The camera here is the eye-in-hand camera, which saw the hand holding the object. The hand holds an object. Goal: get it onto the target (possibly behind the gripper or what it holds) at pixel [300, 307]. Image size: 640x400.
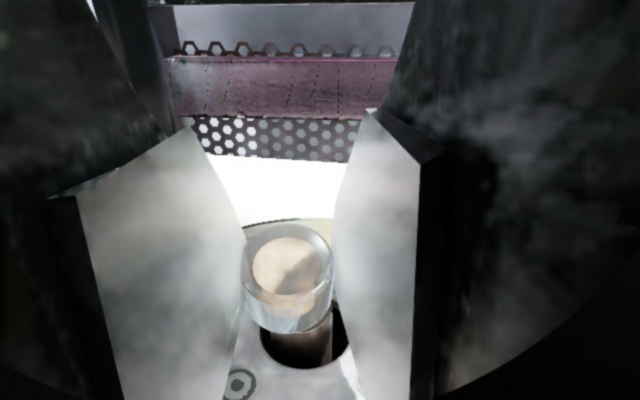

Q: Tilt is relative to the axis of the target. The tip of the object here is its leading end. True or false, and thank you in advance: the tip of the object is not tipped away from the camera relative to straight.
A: False
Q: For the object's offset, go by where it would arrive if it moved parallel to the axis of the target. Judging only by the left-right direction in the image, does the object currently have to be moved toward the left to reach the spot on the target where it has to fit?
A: No
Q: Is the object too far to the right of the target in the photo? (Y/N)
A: N
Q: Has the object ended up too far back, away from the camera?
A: Yes
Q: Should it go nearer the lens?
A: Yes
